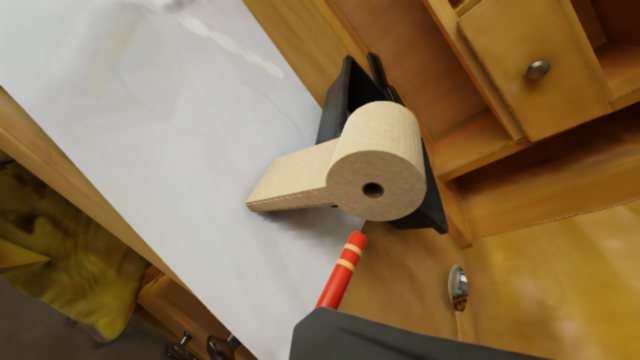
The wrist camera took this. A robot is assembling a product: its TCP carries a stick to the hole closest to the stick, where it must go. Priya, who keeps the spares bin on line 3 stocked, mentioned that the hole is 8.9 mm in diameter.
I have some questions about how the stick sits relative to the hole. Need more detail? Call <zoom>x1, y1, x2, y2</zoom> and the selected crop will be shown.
<zoom>250, 140, 450, 340</zoom>
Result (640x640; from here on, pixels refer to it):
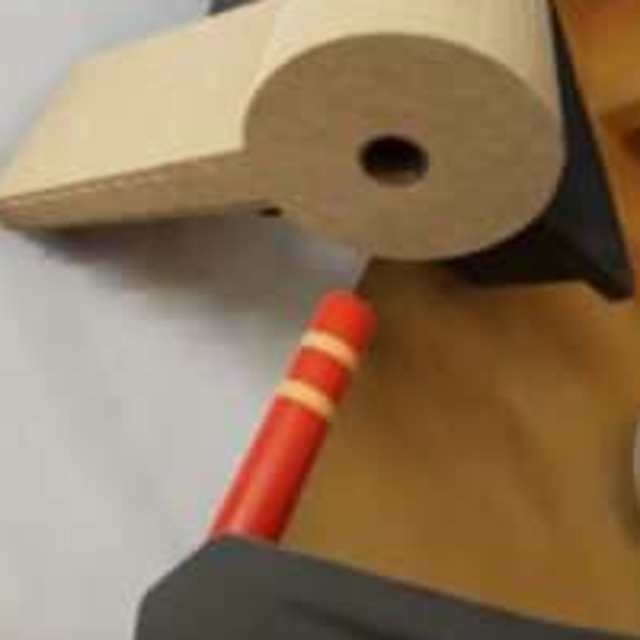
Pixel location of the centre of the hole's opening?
(392, 161)
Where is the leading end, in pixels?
(352, 304)
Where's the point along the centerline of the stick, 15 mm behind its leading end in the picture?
(304, 407)
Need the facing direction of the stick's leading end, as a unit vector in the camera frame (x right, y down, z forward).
[0.48, -0.69, 0.54]
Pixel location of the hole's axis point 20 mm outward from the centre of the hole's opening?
(378, 268)
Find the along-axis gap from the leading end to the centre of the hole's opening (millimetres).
22.9
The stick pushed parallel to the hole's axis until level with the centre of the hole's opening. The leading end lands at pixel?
(372, 180)
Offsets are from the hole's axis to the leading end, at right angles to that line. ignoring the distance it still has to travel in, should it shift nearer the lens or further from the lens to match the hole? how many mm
nearer the lens, 4.7 mm
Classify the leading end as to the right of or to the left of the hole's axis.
Left
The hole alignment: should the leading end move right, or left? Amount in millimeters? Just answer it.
2.6 mm right
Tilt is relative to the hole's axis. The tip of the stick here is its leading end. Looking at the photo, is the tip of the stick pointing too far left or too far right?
It's pointing too far right.
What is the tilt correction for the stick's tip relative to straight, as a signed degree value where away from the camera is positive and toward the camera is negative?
+8°
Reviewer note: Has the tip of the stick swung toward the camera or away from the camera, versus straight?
The tip has swung 8° toward the camera.
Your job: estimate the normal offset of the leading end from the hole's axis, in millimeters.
5.3
